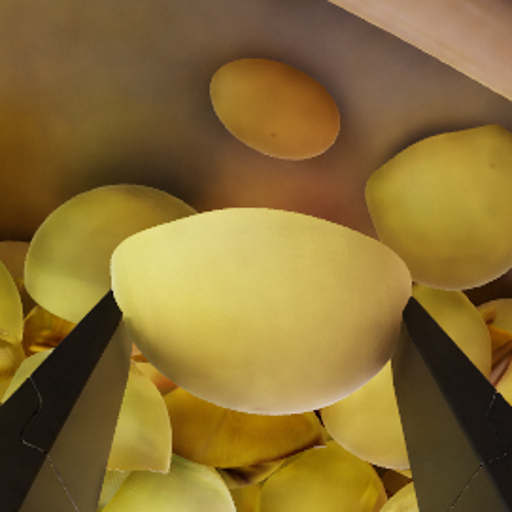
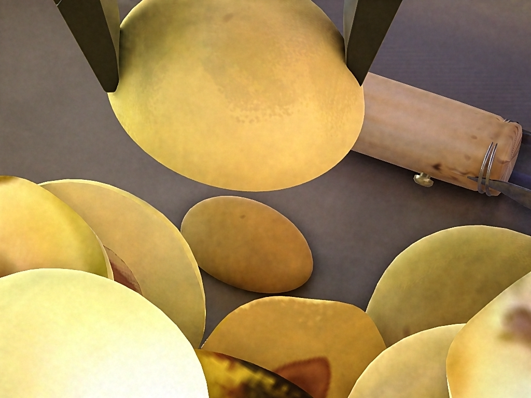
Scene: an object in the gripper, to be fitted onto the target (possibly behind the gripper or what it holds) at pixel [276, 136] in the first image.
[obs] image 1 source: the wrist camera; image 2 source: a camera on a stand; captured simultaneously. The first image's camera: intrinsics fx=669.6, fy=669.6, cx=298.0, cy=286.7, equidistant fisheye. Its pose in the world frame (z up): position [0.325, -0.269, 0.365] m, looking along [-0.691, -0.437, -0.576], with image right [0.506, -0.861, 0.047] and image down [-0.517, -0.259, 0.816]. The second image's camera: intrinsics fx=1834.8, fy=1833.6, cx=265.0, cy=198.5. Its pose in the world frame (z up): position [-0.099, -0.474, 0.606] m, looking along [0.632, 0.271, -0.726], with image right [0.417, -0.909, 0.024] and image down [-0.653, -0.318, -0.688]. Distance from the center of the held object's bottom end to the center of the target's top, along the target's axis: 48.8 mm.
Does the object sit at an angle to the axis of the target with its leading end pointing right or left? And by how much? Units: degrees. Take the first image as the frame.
right, 1°

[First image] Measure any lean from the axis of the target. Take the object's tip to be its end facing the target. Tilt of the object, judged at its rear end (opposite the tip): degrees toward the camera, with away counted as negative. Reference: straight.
-11°

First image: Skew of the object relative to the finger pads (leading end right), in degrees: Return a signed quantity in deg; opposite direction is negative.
-2

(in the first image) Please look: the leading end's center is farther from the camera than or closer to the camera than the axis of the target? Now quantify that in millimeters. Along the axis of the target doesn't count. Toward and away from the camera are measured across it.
closer, 0.3 mm
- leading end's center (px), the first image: [265, 282]
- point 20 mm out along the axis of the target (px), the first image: [278, 189]
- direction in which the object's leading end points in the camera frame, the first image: [-0.02, -0.91, 0.41]
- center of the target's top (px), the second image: [245, 219]
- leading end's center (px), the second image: [234, 91]
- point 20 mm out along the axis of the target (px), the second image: [246, 169]
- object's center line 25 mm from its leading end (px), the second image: [234, 32]
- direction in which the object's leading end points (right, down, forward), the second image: [-0.02, 0.54, 0.84]
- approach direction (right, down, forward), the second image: [-0.02, 0.69, 0.73]
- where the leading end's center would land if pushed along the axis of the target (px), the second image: [232, 218]
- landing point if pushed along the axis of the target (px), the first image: [262, 136]

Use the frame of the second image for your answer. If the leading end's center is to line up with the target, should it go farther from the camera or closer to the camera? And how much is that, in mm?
0.0 mm
